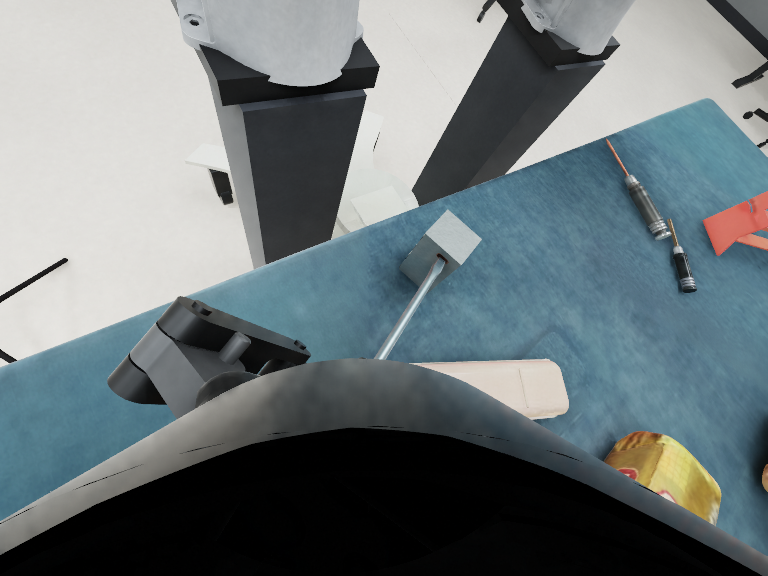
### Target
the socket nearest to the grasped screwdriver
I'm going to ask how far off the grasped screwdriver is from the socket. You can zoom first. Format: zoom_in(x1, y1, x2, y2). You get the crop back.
zoom_in(390, 210, 490, 310)
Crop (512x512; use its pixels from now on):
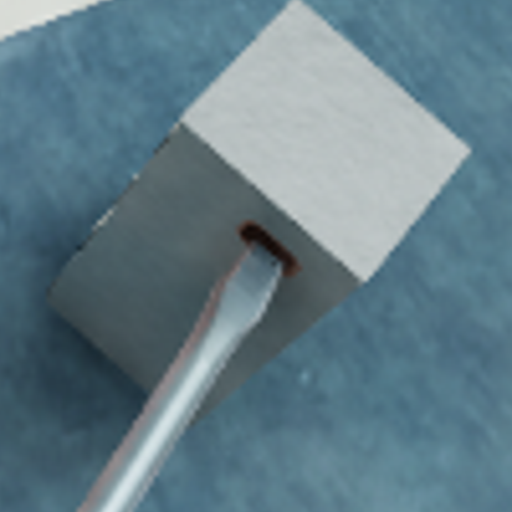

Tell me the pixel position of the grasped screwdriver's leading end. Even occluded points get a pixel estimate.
(267, 254)

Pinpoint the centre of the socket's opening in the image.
(268, 249)

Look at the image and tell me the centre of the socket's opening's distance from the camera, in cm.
24.1 cm

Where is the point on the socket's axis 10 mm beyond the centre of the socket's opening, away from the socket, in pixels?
(232, 291)

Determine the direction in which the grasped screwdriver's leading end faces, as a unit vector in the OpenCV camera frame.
[0.48, -0.66, 0.57]

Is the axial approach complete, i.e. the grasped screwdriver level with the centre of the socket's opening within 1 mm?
Yes

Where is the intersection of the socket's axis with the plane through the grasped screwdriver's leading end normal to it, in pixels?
(266, 251)

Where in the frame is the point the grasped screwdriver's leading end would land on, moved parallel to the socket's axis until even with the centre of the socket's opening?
(270, 251)

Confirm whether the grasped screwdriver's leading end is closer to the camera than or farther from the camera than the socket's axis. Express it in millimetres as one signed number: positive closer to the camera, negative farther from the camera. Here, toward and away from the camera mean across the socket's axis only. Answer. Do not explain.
-0.2

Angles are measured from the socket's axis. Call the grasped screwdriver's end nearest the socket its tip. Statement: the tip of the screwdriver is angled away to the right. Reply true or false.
false

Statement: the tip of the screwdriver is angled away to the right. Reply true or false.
false

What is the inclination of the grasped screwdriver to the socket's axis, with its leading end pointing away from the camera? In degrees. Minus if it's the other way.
8

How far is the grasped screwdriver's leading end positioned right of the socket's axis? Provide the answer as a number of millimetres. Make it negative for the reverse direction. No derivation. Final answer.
0.4

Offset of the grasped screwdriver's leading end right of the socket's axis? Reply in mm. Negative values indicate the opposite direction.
0.4
